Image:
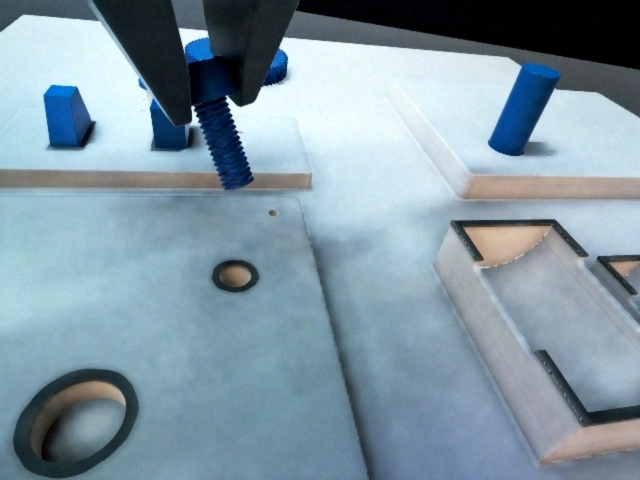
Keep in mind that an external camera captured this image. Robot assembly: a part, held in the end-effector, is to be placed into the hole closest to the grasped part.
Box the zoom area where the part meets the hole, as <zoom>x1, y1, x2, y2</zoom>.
<zoom>80, 20, 400, 340</zoom>
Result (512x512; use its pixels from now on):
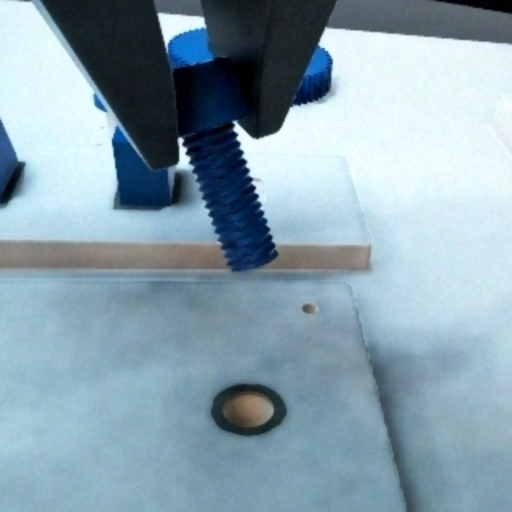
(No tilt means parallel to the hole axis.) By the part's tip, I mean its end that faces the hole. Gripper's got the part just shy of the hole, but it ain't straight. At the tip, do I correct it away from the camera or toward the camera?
Away
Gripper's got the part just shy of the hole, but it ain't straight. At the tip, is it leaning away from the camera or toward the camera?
Toward
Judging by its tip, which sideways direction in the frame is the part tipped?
Right
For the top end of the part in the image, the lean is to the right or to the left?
left
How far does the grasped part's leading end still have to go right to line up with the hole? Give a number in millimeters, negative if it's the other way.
-0.7
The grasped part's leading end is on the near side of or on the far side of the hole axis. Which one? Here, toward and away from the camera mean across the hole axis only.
far side
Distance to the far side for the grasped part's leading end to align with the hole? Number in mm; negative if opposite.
-2.7
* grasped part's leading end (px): (253, 261)
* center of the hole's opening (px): (248, 408)
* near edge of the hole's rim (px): (248, 427)
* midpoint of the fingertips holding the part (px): (199, 144)
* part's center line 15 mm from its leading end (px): (218, 163)
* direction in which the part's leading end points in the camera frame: [0.25, 0.87, 0.42]
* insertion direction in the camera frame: [-0.13, 0.75, 0.65]
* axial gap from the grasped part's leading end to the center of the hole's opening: 29.2 mm
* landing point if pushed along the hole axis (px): (252, 397)
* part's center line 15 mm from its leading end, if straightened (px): (253, 169)
